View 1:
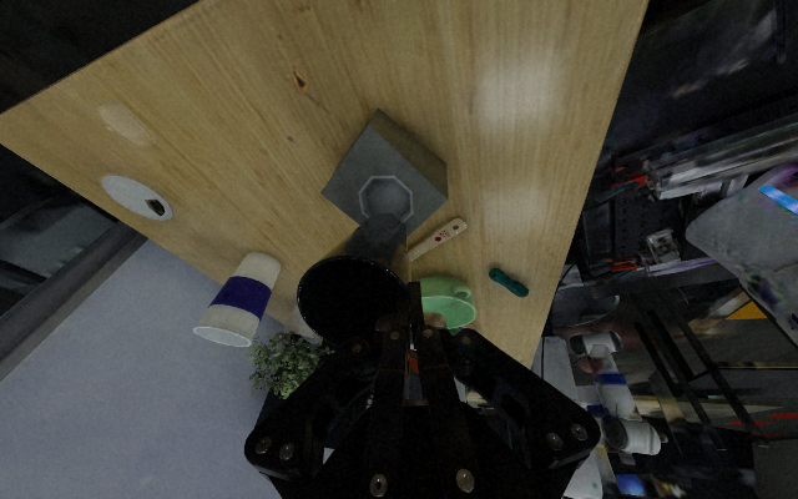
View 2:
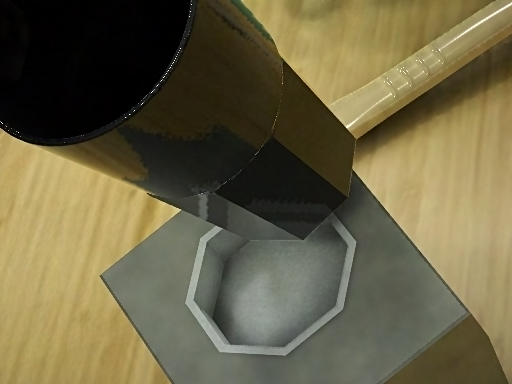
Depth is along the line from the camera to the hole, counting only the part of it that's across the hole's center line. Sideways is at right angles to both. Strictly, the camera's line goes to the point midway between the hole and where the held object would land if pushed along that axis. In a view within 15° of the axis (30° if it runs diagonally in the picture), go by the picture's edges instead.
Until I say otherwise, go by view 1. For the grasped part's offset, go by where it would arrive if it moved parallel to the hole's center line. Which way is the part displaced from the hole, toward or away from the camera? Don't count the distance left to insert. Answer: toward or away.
away

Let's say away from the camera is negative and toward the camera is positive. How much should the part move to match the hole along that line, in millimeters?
+31.2 mm

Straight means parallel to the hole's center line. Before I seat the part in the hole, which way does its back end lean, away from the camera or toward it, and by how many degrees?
Toward the camera, by 9 degrees.

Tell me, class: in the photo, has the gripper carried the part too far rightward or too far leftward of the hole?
It has carried it too far rightward.

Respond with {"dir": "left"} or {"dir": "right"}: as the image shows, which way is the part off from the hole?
{"dir": "right"}

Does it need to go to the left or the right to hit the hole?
left
